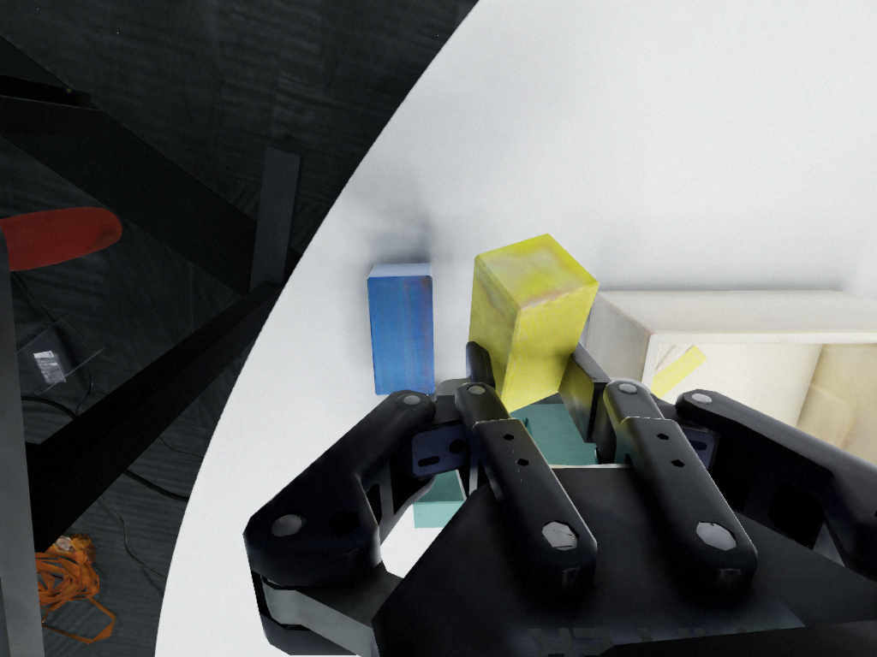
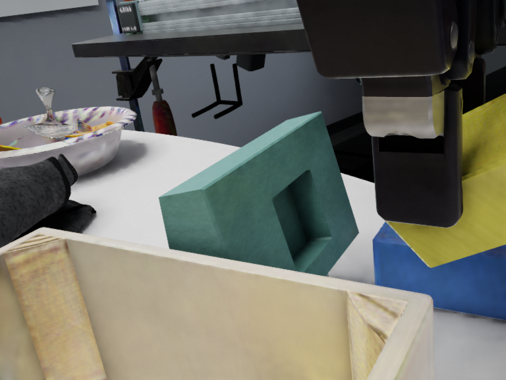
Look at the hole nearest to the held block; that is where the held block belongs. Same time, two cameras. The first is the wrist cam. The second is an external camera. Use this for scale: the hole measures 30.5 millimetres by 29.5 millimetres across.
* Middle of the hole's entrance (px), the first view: [500, 441]
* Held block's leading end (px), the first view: [512, 378]
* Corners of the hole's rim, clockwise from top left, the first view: [465, 419], [527, 417], [541, 467], [470, 469]
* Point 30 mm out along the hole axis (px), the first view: [505, 392]
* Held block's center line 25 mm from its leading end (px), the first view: [520, 339]
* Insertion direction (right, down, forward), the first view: [0.01, 0.83, 0.56]
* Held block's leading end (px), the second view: [405, 209]
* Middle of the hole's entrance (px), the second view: [304, 220]
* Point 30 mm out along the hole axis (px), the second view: [383, 210]
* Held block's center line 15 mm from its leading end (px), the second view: [449, 191]
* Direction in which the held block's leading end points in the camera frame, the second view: [-0.70, 0.38, 0.61]
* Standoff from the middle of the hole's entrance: 38 mm
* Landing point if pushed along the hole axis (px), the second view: [302, 222]
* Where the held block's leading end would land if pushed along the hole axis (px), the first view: [505, 441]

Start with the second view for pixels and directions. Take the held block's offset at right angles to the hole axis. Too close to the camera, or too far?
Too close.

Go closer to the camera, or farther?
Farther.

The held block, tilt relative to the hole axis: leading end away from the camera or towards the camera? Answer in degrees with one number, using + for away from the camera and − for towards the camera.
5

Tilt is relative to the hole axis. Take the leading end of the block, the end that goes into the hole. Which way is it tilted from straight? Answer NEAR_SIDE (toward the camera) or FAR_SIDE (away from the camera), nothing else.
FAR_SIDE

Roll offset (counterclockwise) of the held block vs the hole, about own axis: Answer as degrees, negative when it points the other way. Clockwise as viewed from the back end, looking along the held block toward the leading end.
23

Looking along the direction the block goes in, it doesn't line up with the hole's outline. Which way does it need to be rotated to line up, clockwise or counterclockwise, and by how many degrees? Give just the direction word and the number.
clockwise 23

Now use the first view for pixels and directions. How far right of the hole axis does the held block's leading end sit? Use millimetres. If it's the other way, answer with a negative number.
2

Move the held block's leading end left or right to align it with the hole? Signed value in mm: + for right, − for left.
-2
